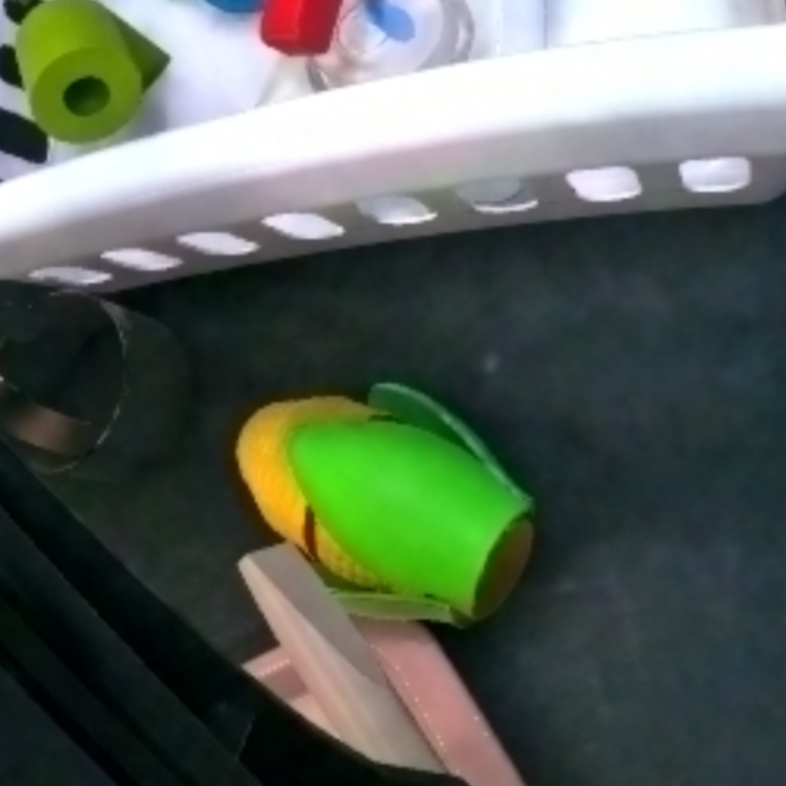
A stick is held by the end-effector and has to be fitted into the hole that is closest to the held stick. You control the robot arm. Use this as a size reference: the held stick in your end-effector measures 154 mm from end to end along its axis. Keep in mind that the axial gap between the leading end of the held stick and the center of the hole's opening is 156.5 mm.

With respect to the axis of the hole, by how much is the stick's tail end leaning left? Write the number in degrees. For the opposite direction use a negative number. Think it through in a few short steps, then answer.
Leading end at (264, 551)
30 mm back along its center line: (357, 698)
If it were straight, that would be at (326, 703)
The difference has a component of 32.0 px right
At about 6.1 px/mm, that's 32.0 / 6.1 = 5.2 mm
Its tail end leans asin(5.2 / 30) = 10° that way, so its leading end points left
So: -10
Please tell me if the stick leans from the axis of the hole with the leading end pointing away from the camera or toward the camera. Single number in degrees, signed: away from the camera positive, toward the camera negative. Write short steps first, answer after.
If it were straight, the stick would be seen about 61° from end-on
It's seen about 79° from end-on
Its tail end leans 79 - 61 = 18° away from the camera, so its leading end points toward the camera
So: -18
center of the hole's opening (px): (86, 96)
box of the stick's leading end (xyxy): [234, 538, 291, 563]
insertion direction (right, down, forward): [-0.36, -0.80, 0.49]
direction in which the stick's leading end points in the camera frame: [-0.54, -0.83, 0.18]
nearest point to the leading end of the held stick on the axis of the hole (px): (260, 546)
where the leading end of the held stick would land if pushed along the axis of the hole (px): (89, 101)
